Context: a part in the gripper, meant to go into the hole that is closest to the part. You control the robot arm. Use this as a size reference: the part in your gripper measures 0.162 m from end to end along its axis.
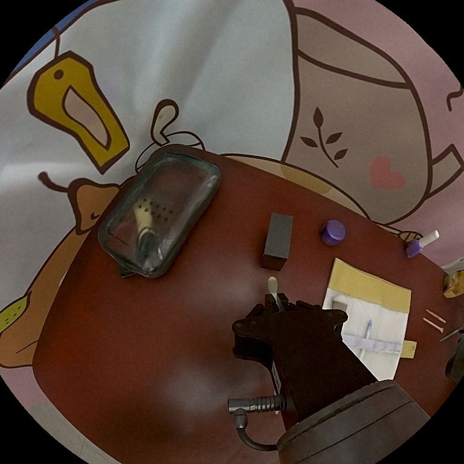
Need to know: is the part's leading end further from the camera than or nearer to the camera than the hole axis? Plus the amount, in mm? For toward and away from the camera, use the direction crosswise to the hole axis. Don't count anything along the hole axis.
Can't tell exactly from this view: somewhere between 1 mm nearer and 13 mm further. I'd look again from closer, or from another side.
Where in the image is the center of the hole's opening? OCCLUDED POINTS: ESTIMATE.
(276, 258)
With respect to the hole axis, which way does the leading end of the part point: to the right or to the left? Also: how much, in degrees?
left, 16°
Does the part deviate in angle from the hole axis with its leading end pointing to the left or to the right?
left
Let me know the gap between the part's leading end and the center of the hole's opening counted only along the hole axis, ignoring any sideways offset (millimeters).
20 mm
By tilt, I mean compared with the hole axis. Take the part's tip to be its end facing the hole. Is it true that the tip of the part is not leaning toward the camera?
No
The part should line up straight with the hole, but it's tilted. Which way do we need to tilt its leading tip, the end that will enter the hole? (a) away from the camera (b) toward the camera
a
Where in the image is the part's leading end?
(271, 277)
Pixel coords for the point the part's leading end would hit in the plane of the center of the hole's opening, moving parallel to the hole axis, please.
(275, 259)
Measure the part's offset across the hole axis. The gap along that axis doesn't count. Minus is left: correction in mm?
2 mm
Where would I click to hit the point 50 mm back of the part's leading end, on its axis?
(275, 323)
